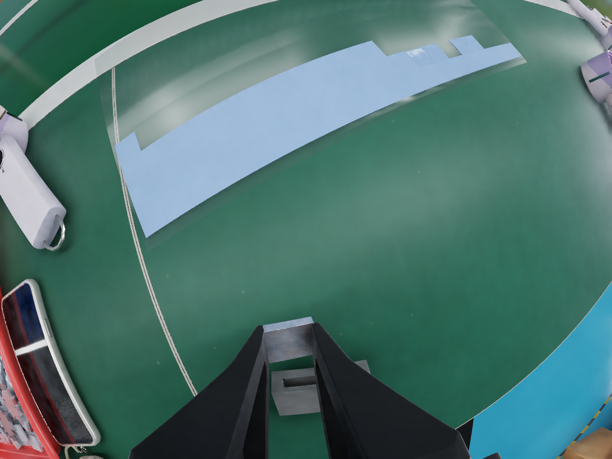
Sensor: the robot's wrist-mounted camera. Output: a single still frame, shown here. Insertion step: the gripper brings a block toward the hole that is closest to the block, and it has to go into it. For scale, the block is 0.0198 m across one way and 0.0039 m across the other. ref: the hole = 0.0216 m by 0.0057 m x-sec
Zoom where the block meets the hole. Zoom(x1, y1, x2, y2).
zoom(230, 310, 360, 440)
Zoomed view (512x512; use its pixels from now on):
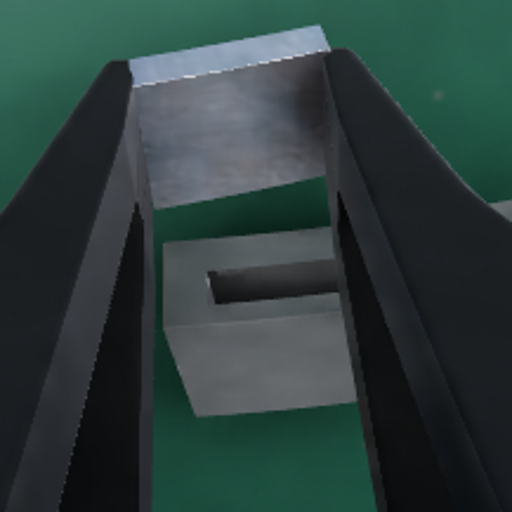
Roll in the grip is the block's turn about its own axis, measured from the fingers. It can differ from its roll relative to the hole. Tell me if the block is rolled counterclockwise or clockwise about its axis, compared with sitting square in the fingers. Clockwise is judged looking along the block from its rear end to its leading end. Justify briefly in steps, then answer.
Across its leading end, its midline runs from (151, 197) to (326, 162)
Square in the fingers, that would run from (150, 184) to (329, 173)
So it's rolled about 10° counterclockwise
Answer: Counterclockwise
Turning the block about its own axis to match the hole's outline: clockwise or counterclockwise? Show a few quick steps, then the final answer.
Across its leading end, its midline runs from (151, 197) to (326, 162)
Matched to the hole, that would run from (150, 184) to (329, 174)
So it's rolled about 11° counterclockwise
Answer: Clockwise
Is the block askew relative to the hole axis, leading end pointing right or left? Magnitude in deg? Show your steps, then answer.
Leading end at (239, 180)
10 mm back along its center line: (234, 121)
If it were straight, that would be at (228, 123)
The difference has a component of 6.1 px right
At about 9.62 px/mm, that's 6.1 / 9.62 = 0.6 mm
Its rear end leans asin(0.6 / 10) = 3° that way, so its leading end points left
Answer: Left, 3°
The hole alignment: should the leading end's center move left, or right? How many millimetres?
Right, 3.4 mm
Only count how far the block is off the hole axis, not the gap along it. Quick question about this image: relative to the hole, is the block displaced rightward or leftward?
It's displaced leftward.
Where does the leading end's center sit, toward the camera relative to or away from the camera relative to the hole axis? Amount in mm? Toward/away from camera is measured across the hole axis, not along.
Toward, 5.6 mm
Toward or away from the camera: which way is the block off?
Toward the camera
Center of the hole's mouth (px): (286, 280)
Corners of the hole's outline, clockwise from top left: (206, 271), (364, 254), (369, 288), (207, 305)
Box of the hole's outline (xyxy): [206, 254, 369, 305]
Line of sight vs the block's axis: 39°
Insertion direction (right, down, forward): [0.08, 0.89, 0.44]
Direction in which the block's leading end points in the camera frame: [0.02, 0.91, 0.42]
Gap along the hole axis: 31.6 mm
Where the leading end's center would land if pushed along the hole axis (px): (268, 318)
